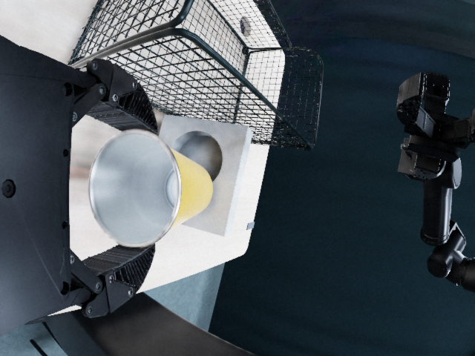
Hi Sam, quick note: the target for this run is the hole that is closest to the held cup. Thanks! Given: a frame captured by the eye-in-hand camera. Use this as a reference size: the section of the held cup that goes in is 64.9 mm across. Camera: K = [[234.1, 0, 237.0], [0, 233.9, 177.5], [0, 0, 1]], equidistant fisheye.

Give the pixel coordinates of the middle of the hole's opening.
(193, 159)

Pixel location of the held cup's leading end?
(188, 188)

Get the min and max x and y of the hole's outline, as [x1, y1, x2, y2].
[167, 131, 222, 189]

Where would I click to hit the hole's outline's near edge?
(222, 163)

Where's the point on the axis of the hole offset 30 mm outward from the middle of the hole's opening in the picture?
(183, 156)

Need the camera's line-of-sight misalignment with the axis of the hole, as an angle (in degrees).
23

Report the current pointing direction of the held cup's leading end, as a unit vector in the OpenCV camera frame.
[0.20, 0.05, 0.98]

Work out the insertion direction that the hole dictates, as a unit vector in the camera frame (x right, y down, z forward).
[0.19, 0.05, 0.98]

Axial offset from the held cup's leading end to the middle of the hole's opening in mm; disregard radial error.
Unclear from this far: roughly 0 to 26 mm. A closer look would help.

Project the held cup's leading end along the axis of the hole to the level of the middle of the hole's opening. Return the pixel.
(189, 188)

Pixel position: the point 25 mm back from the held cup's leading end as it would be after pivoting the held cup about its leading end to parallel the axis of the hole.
(178, 188)

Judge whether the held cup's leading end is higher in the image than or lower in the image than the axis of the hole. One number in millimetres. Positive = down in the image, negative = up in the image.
33.7

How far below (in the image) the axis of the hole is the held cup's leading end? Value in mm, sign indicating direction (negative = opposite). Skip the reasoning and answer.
33.7

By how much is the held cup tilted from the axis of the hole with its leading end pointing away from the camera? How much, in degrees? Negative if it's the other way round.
0

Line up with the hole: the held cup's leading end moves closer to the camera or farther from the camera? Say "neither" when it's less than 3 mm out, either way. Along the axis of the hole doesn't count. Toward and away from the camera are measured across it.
neither
